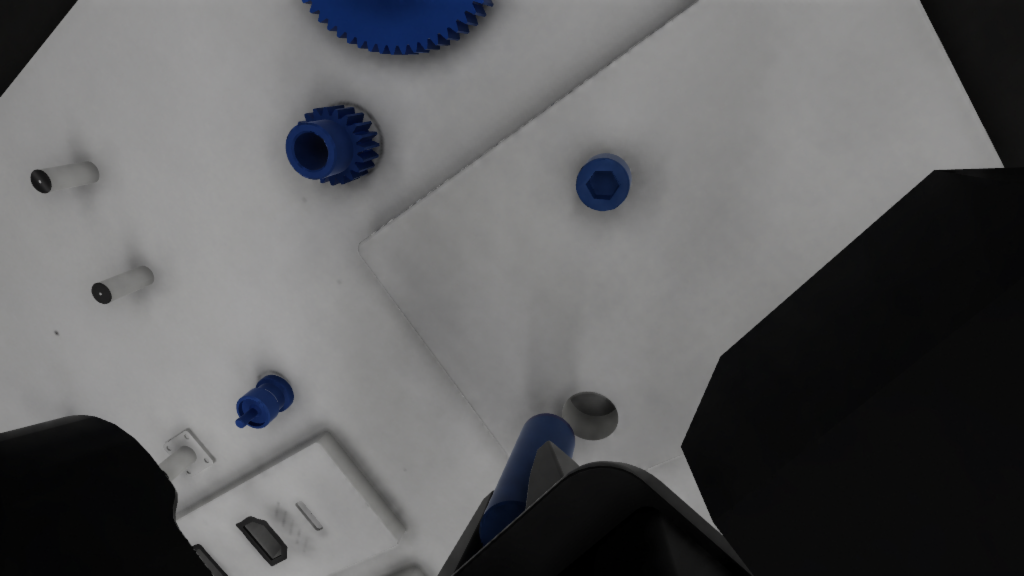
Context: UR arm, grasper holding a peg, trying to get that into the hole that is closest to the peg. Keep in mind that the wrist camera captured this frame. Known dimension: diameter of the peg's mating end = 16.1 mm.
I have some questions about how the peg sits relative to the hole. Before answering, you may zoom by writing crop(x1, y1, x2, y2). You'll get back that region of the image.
crop(400, 300, 670, 570)
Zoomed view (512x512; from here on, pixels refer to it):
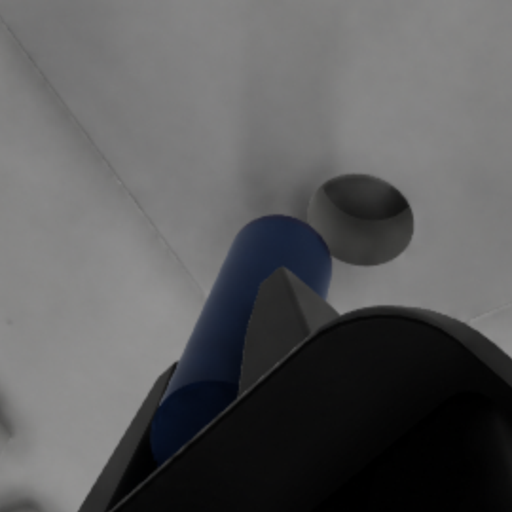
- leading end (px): (280, 262)
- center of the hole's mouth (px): (360, 221)
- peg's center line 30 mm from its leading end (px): (247, 360)
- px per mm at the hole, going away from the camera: 5.3
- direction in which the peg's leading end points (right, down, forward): [0.20, -0.17, 0.96]
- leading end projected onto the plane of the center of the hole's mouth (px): (292, 223)
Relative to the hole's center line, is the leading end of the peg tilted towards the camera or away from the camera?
away
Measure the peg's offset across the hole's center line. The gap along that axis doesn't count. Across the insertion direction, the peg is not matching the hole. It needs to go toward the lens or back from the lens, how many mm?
Toward the lens, 4 mm.
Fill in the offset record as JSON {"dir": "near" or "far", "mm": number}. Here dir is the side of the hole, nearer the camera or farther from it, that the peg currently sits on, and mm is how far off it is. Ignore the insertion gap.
{"dir": "far", "mm": 4}
